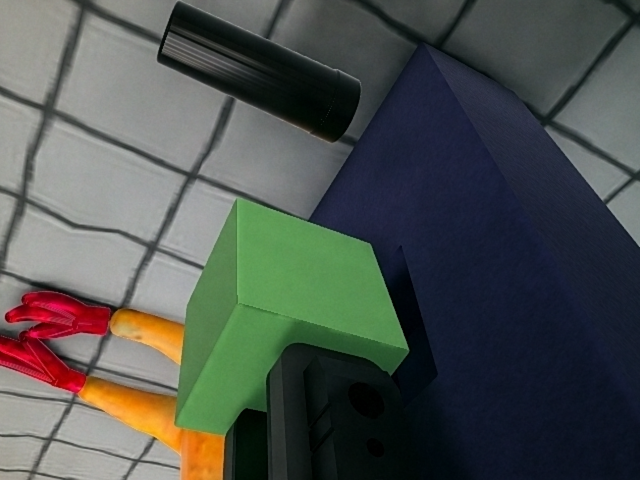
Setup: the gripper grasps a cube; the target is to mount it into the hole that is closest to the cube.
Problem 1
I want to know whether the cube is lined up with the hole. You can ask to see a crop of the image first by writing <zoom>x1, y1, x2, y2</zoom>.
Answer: <zoom>120, 110, 490, 480</zoom>
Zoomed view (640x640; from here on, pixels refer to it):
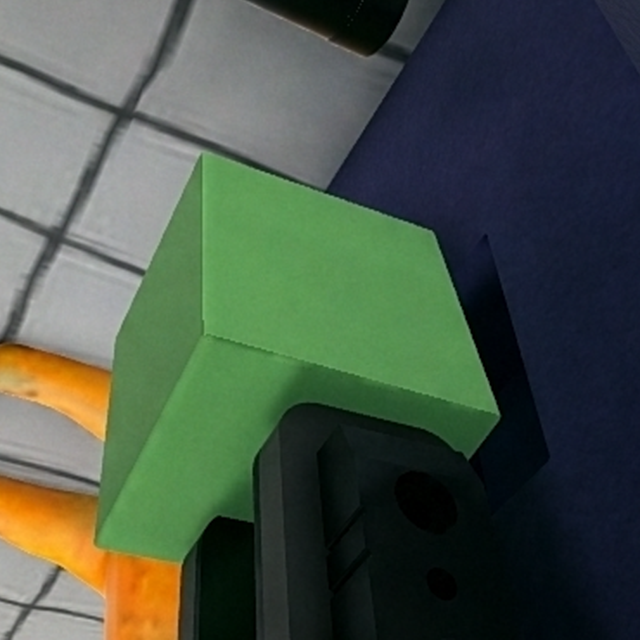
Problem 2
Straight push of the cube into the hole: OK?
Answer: No. Roll the cube 6° clockwise, as seen from its tail end. Then guide it straight in.
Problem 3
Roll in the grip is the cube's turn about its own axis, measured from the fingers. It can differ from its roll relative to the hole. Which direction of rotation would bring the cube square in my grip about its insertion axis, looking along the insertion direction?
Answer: Clockwise
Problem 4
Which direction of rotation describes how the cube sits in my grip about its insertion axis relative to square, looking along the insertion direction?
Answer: Counterclockwise
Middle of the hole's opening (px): [438, 417]
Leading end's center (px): [401, 404]
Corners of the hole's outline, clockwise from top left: [486, 231], [550, 458], [387, 617], [363, 389]
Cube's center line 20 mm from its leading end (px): [266, 368]
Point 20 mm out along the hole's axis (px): [307, 378]
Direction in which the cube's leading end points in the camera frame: [0.89, 0.30, 0.35]
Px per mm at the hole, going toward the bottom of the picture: 7.4
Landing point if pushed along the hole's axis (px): [436, 415]
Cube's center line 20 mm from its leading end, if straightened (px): [267, 364]
